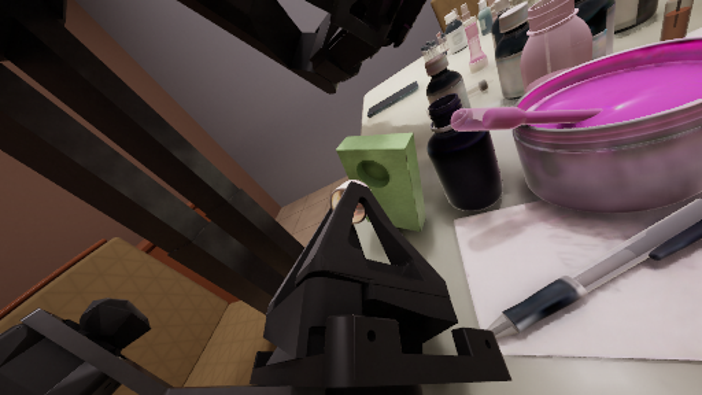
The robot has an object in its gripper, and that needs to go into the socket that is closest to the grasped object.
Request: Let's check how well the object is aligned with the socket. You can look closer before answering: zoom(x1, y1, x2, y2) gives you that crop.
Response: zoom(280, 100, 420, 240)
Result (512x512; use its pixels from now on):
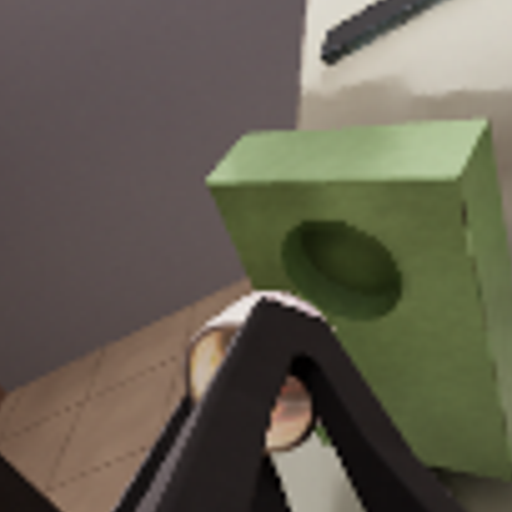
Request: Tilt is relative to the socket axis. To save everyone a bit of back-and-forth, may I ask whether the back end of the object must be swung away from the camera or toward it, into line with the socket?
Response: Away
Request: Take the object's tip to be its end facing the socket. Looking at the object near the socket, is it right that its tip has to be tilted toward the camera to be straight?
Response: Yes
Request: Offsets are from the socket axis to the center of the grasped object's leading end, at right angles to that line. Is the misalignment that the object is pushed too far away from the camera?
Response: No
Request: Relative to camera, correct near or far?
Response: Far
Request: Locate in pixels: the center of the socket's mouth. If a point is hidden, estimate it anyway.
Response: (340, 272)
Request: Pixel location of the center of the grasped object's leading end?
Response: (283, 351)
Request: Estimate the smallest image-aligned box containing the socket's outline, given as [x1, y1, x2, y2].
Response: [281, 218, 402, 320]
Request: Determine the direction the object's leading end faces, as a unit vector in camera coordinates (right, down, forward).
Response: [0.44, -0.49, 0.75]
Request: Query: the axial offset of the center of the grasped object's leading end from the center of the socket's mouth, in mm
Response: 33.0 mm
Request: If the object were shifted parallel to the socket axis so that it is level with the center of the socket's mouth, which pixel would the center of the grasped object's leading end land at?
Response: (345, 251)
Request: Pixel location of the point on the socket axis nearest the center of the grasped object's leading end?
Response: (279, 371)
